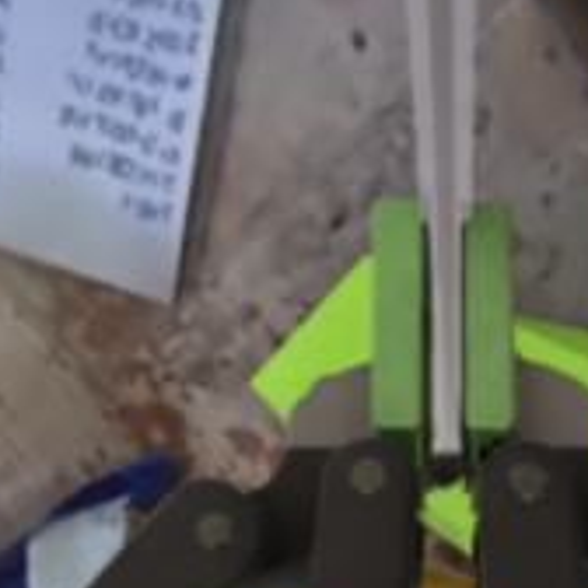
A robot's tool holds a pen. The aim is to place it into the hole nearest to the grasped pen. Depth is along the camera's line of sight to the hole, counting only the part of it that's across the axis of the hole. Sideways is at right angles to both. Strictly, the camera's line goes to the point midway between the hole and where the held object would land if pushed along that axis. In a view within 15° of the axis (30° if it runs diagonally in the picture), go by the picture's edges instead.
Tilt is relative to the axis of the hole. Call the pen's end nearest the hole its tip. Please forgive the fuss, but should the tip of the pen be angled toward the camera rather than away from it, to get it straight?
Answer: Yes

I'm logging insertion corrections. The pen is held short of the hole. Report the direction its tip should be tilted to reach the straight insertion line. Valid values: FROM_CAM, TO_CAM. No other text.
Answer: TO_CAM

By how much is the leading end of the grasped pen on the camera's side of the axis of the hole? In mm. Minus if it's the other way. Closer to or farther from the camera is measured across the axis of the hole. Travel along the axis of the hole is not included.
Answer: -4

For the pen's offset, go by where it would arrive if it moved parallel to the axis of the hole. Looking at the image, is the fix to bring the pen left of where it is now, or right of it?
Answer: The fix is to bring it left.

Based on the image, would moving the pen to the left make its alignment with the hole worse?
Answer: No

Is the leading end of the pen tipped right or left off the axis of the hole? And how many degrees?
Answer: Left, 12°

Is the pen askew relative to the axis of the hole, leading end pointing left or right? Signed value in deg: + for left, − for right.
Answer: 12

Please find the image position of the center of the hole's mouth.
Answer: (445, 468)

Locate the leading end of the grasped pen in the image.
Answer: (451, 440)

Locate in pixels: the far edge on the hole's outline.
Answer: (436, 455)

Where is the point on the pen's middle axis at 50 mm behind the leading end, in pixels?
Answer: (448, 324)

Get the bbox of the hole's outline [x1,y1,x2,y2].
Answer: [427, 451, 464, 486]

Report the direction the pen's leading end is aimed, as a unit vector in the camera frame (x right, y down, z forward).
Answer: [0.11, 0.40, 0.91]

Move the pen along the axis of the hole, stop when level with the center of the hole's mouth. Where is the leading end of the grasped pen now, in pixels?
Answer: (453, 443)

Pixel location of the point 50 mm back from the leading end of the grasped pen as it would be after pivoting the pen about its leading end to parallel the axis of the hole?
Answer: (353, 296)
